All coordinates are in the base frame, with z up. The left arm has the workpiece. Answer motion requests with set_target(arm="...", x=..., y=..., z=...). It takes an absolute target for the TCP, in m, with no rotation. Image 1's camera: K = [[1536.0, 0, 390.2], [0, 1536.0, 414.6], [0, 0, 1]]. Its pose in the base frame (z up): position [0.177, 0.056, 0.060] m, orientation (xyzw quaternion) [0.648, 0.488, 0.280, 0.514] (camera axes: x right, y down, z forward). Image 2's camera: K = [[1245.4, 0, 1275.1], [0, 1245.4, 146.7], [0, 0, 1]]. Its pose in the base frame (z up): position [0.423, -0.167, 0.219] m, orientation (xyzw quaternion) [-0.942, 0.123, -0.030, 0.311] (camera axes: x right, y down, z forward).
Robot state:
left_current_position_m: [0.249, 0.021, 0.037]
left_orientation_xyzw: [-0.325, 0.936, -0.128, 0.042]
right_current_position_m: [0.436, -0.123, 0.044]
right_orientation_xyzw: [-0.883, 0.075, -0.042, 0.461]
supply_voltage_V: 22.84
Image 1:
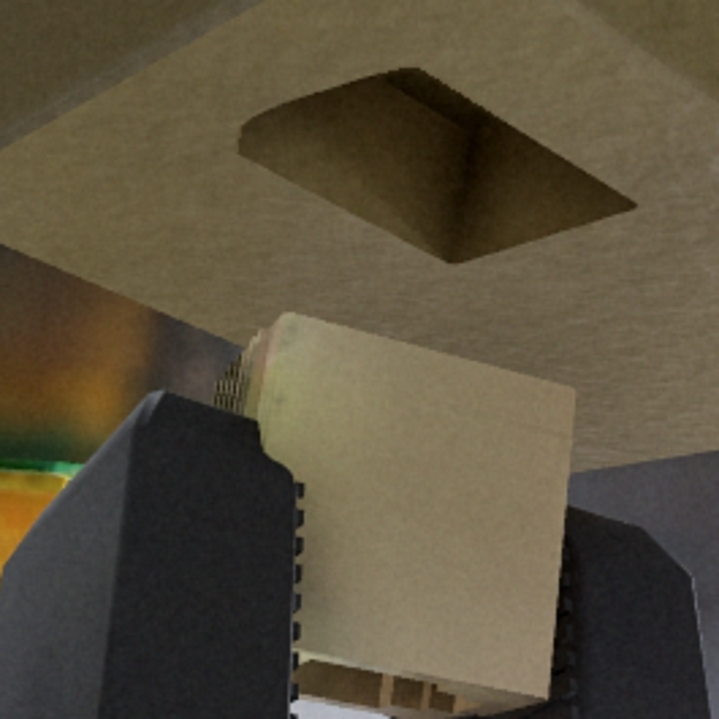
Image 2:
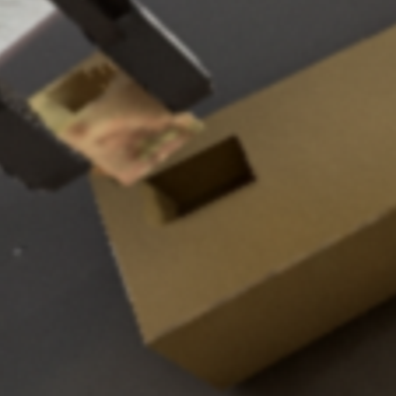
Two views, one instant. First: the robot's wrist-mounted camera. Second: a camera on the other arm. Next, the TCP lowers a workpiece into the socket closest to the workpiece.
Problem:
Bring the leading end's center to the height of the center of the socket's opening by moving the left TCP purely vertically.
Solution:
set_target(arm="left", x=0.249, y=0.021, z=0.024)
